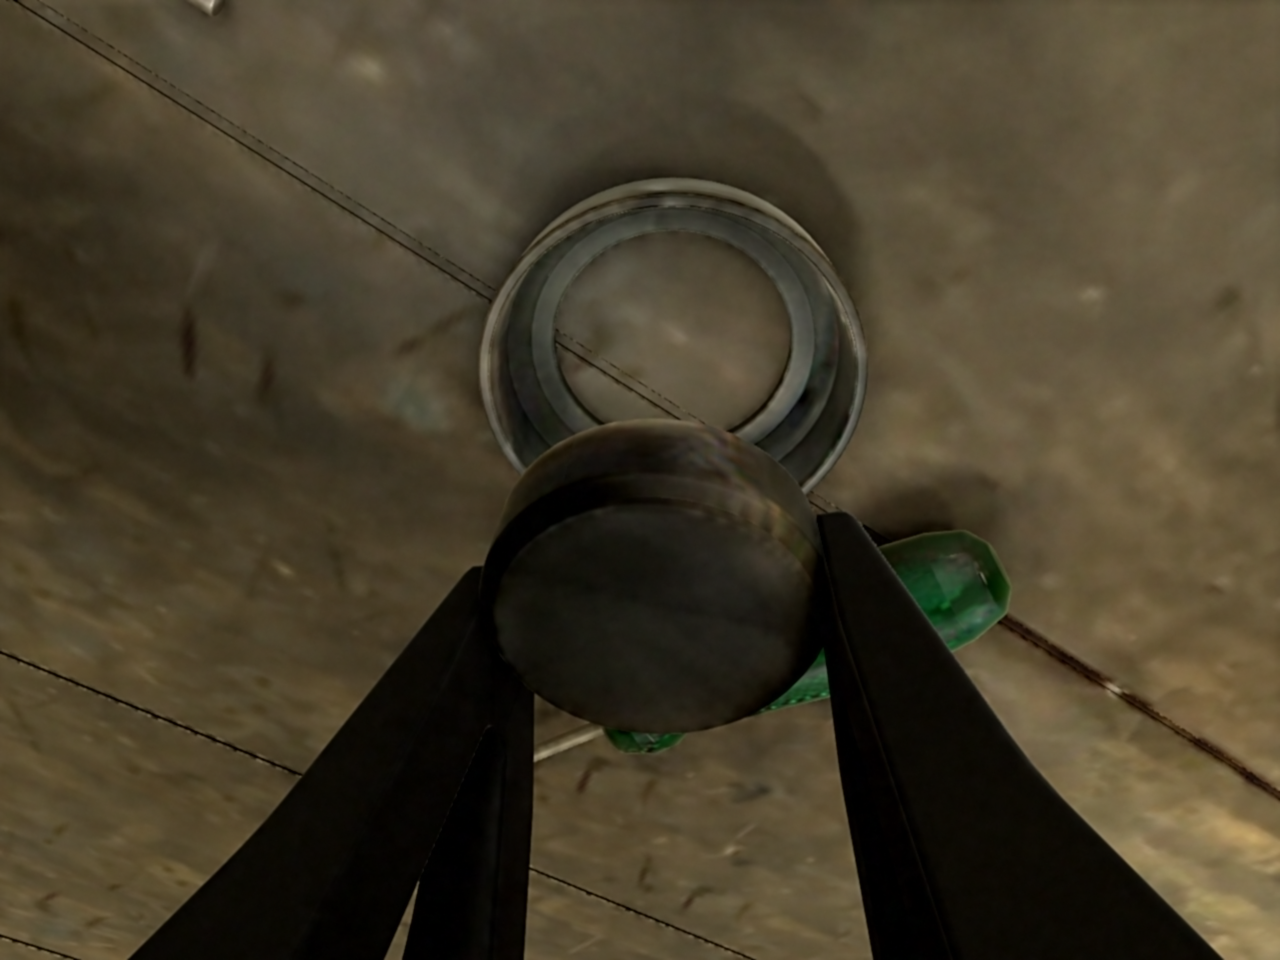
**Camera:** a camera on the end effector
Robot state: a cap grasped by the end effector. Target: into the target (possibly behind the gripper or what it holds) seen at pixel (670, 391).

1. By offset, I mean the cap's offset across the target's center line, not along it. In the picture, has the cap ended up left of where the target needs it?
Yes
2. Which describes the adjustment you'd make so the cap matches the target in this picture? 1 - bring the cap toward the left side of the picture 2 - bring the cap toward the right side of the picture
2
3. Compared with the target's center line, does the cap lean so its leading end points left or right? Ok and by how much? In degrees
1° right
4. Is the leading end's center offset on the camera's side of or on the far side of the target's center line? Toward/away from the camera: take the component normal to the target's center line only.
Camera's side
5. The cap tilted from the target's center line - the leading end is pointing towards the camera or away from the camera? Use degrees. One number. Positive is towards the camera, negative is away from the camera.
1
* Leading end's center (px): [657, 551]
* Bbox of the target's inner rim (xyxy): [489, 207, 856, 534]
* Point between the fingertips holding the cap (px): [661, 576]
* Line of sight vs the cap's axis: 41°
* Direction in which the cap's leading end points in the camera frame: [0.05, -0.58, 0.81]
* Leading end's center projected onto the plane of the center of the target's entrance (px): [666, 325]
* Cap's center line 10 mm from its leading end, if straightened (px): [655, 621]
